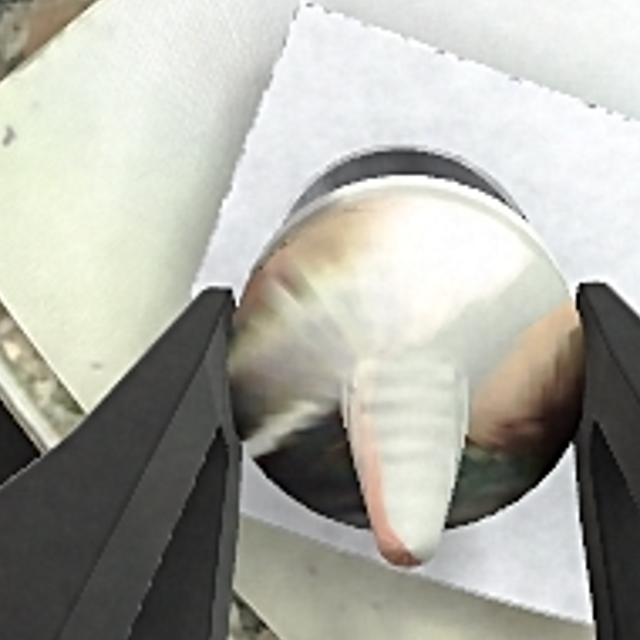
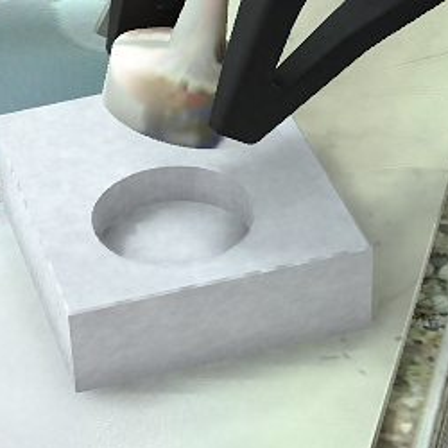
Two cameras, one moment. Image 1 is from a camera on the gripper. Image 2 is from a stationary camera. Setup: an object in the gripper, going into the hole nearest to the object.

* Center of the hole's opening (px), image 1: (402, 283)
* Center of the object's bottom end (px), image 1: (406, 333)
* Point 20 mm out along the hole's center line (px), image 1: (404, 293)
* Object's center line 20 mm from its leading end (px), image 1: (406, 418)
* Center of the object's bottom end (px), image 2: (181, 113)
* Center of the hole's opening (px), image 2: (172, 214)
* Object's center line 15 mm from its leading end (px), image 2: (195, 53)
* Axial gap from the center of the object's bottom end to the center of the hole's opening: 27.0 mm
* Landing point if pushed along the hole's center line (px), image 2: (186, 207)
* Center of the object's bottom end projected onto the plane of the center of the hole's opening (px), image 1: (402, 311)
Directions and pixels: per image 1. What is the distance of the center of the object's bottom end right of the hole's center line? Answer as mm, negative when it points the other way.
0.1
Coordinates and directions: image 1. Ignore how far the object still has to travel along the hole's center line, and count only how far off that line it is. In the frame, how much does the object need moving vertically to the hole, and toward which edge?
3.9 mm, toward the top edge
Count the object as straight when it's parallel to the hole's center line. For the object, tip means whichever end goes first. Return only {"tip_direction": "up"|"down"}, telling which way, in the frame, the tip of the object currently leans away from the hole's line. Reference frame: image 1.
{"tip_direction": "up"}
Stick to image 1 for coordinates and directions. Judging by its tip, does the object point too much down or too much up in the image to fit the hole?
up
